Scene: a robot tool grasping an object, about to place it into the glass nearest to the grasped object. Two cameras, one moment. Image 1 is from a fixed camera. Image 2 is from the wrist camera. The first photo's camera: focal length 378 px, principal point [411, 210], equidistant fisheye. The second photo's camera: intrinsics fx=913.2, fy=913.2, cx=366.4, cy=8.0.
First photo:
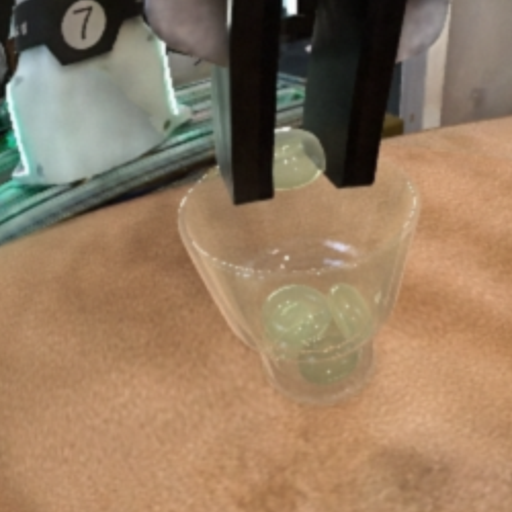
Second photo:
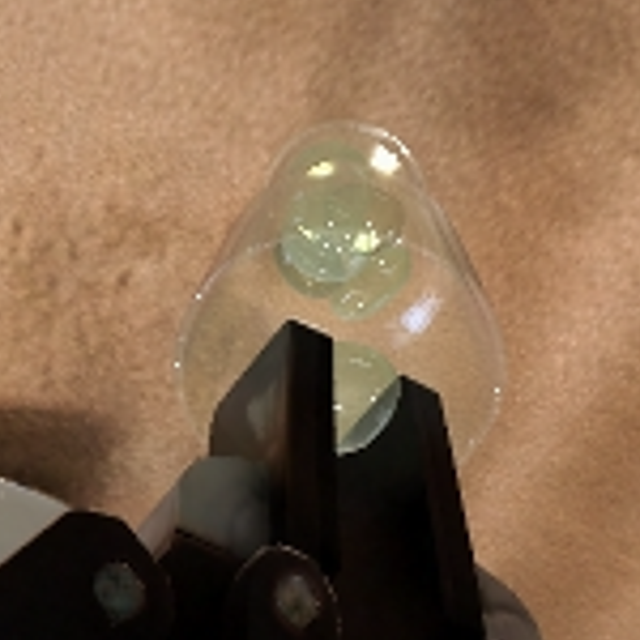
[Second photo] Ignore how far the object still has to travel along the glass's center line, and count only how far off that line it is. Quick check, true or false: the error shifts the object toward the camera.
True
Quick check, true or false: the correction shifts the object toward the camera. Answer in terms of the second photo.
False
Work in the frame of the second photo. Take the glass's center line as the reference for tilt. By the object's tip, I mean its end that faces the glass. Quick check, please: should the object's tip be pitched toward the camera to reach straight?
No
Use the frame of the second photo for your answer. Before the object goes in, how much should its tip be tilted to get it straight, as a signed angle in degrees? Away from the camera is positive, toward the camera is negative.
+2.4°
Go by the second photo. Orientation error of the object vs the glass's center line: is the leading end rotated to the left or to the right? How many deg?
Left, 1.4 deg
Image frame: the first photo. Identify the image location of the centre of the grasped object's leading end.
[285, 173]
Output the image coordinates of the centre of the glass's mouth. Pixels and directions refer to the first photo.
[297, 192]
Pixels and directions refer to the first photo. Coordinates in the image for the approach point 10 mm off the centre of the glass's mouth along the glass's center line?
[293, 148]
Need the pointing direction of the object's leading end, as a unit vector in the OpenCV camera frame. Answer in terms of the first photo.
[-0.12, 0.84, 0.53]
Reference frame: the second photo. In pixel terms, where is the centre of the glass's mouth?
[340, 375]
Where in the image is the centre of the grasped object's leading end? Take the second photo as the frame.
[336, 380]
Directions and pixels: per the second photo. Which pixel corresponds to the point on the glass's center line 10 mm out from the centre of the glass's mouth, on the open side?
[339, 422]
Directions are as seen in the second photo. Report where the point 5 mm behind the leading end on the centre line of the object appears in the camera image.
[337, 405]
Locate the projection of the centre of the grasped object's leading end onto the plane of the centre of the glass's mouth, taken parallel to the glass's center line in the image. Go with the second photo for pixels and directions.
[337, 362]
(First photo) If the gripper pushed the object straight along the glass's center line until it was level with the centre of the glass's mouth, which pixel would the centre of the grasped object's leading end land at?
[287, 190]
